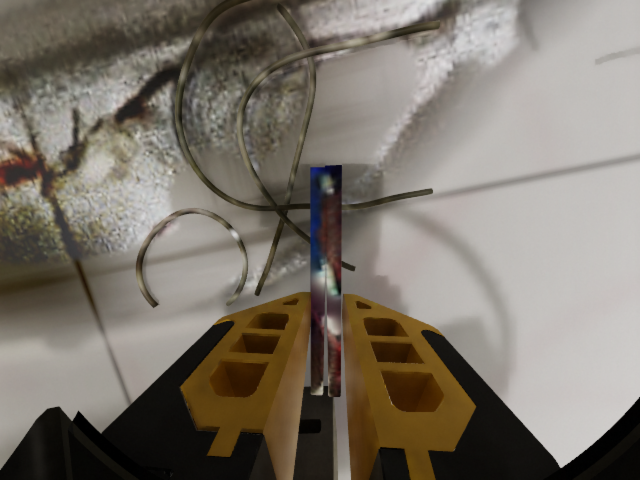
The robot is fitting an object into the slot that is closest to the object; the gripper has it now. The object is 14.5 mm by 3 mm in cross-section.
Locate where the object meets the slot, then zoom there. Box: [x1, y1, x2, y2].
[200, 260, 410, 470]
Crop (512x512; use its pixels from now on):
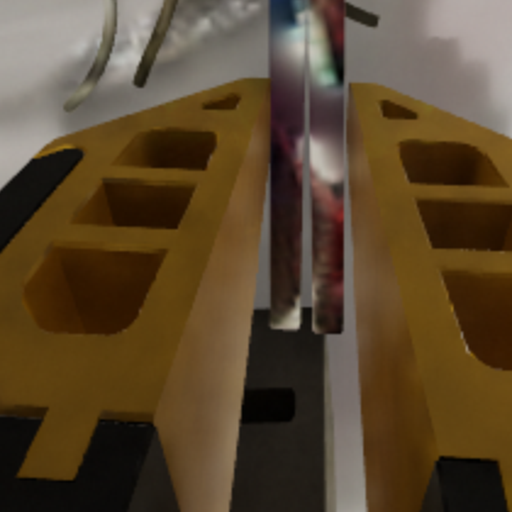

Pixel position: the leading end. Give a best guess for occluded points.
[306, 326]

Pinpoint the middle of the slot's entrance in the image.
[248, 405]

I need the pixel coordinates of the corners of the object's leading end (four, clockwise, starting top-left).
[270, 318], [342, 320], [343, 334], [269, 332]

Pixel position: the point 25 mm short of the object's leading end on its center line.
[306, 223]

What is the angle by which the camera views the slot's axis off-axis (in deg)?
43°

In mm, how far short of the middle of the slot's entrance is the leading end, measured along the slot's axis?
15.5 mm

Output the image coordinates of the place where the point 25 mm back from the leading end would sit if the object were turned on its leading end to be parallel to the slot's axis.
[296, 211]

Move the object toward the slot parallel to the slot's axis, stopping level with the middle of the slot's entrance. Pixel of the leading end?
[312, 394]

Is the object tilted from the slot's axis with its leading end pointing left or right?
left

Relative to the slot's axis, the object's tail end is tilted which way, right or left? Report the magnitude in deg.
right, 3°

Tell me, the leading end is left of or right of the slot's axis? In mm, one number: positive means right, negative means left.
12.9

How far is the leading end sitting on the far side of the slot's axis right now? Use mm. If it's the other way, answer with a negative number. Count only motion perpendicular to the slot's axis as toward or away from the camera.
0.1

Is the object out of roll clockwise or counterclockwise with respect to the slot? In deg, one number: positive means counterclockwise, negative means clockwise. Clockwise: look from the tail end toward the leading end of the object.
0

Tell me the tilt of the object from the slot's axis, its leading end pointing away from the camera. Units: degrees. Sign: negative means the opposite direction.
9

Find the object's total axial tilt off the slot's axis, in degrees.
9°
